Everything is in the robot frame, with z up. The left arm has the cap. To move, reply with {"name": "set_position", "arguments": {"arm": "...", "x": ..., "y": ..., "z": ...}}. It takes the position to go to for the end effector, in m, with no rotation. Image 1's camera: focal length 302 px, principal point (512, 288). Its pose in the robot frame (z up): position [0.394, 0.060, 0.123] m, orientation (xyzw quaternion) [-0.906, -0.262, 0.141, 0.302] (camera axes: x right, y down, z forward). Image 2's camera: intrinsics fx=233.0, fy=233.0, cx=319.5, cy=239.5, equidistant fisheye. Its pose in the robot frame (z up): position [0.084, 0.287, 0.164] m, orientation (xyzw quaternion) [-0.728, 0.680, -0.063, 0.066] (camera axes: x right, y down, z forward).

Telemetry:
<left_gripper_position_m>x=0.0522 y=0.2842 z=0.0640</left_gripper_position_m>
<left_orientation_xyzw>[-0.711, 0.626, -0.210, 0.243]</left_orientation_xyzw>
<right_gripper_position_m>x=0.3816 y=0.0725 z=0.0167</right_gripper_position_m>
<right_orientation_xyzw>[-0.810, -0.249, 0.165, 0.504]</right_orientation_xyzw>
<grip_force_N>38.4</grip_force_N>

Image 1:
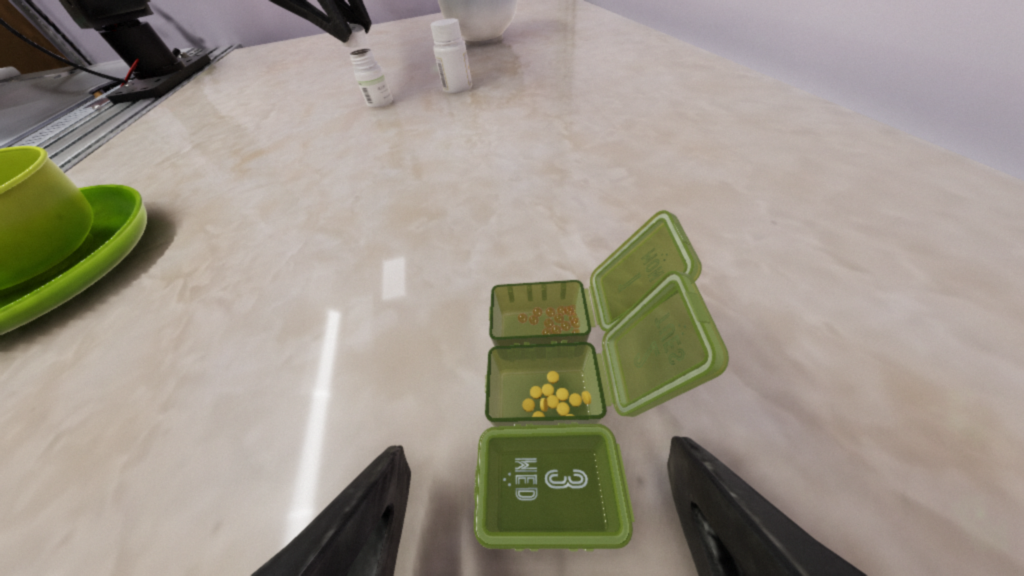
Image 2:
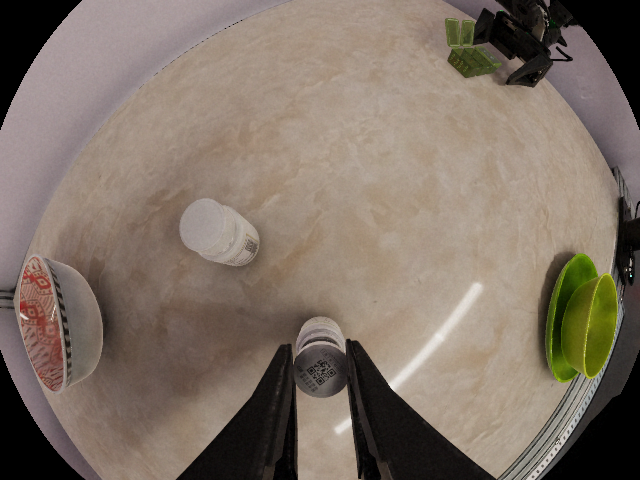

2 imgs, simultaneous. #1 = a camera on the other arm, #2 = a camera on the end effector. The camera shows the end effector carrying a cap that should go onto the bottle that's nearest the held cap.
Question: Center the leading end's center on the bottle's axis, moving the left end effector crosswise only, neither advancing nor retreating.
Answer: {"name": "set_position", "arguments": {"arm": "left", "x": 0.0552, "y": 0.2845, "z": 0.0640}}

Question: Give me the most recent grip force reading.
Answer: 38.4 N

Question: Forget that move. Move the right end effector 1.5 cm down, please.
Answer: {"name": "set_position", "arguments": {"arm": "right", "x": 0.3816, "y": 0.0725, "z": 0.0017}}
